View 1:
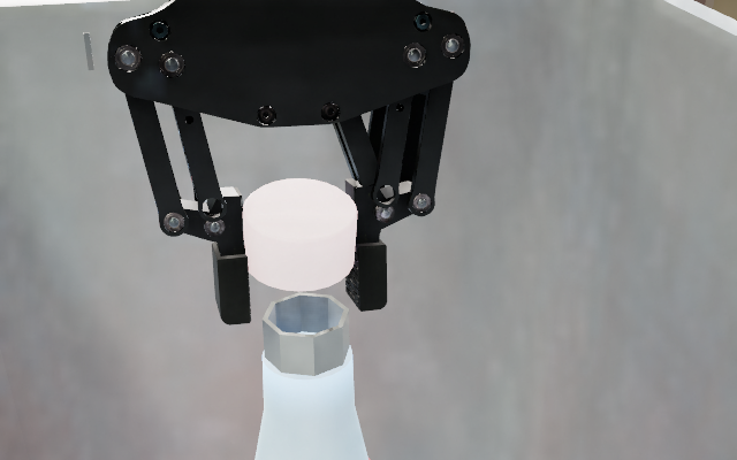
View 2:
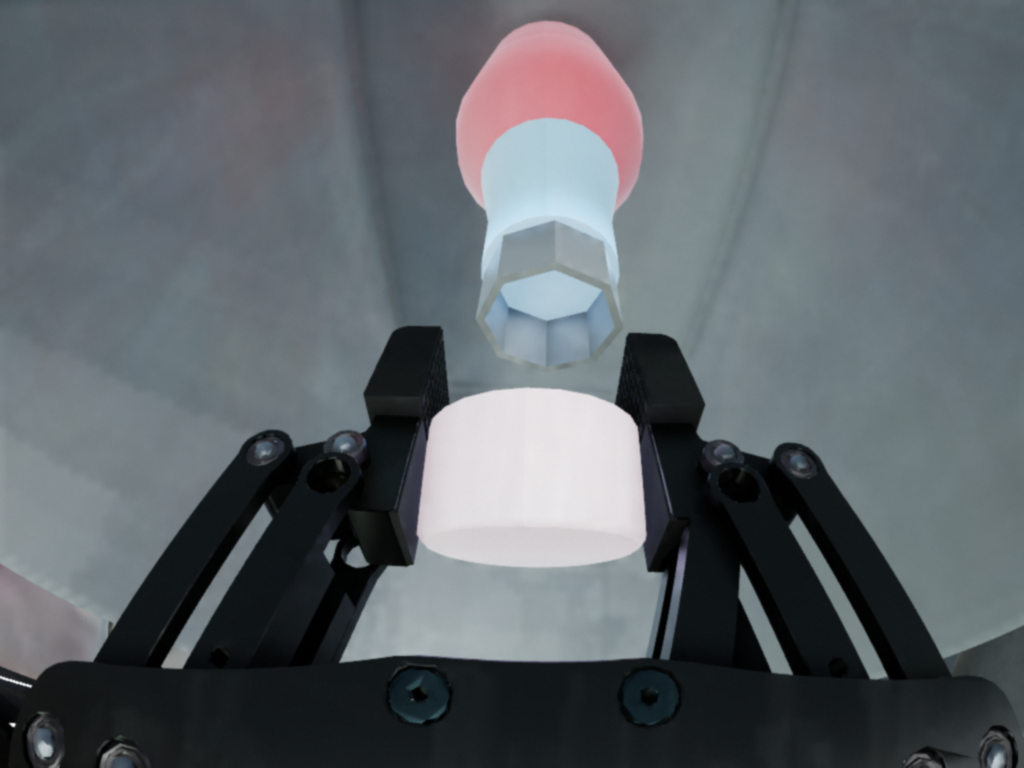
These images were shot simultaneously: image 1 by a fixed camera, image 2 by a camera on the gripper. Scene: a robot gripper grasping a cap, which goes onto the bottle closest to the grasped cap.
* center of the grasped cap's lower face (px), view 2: [533, 441]
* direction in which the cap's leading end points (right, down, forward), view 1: [-0.06, 0.82, 0.58]
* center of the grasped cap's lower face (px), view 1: [299, 256]
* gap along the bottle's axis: 20.8 mm
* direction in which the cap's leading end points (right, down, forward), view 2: [0.03, -0.86, 0.52]

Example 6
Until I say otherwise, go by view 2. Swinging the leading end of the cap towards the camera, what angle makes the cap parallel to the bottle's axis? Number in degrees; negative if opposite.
-9

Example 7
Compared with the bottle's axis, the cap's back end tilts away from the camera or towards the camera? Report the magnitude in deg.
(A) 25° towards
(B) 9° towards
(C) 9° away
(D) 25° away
C
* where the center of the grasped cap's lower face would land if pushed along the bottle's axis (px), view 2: [537, 339]
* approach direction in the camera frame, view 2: [0.06, -0.76, 0.64]
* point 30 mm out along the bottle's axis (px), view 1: [302, 218]
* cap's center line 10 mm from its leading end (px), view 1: [299, 226]
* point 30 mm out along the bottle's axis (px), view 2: [547, 485]
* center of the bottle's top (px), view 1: [306, 314]

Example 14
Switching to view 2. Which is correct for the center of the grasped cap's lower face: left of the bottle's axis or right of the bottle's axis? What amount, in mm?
2.1 mm left

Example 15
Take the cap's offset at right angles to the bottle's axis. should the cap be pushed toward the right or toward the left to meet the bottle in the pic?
toward the right

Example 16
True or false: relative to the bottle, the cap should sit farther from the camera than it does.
False

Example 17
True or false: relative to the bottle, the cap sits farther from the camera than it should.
True

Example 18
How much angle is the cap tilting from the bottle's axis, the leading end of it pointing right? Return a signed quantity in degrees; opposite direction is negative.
-1
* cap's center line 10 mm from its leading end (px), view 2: [532, 508]
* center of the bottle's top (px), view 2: [550, 323]
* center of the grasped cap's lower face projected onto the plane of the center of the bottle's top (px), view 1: [301, 322]
